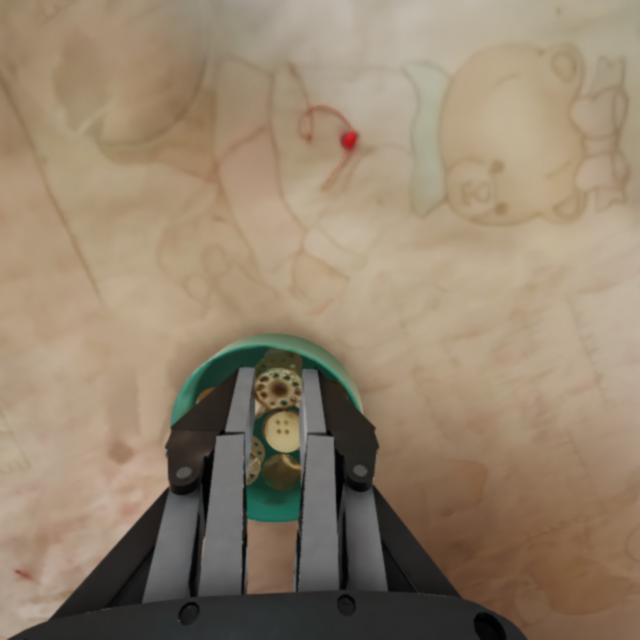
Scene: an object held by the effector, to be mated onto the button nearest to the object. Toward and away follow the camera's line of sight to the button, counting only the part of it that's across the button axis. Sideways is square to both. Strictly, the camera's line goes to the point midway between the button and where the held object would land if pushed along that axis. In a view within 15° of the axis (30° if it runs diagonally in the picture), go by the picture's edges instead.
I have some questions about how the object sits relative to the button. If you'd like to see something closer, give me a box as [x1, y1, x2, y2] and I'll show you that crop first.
[230, 310, 330, 410]
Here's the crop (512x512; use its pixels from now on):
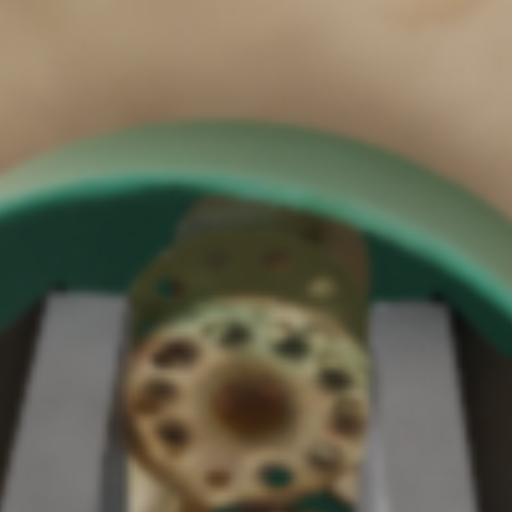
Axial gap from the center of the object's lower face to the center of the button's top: 8 mm
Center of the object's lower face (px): (246, 329)
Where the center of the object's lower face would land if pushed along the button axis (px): (262, 295)

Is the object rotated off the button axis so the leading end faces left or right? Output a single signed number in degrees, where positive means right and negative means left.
-13

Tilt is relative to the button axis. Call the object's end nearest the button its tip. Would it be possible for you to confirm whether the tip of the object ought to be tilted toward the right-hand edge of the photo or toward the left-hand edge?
It ought to be tilted toward the right-hand edge.
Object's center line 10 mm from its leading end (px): (243, 403)
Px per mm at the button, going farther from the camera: 10.7
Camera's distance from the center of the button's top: 15.8 cm

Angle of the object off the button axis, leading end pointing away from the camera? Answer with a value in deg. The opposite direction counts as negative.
-9

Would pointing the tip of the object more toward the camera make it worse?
Yes

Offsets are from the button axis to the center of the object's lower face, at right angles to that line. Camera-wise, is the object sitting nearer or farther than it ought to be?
farther

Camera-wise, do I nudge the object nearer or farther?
nearer
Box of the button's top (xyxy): [169, 178, 369, 369]
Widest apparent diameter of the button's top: 203 px
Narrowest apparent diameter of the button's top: 188 px
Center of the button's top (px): (267, 276)
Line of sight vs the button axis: 22°
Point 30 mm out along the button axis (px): (200, 423)
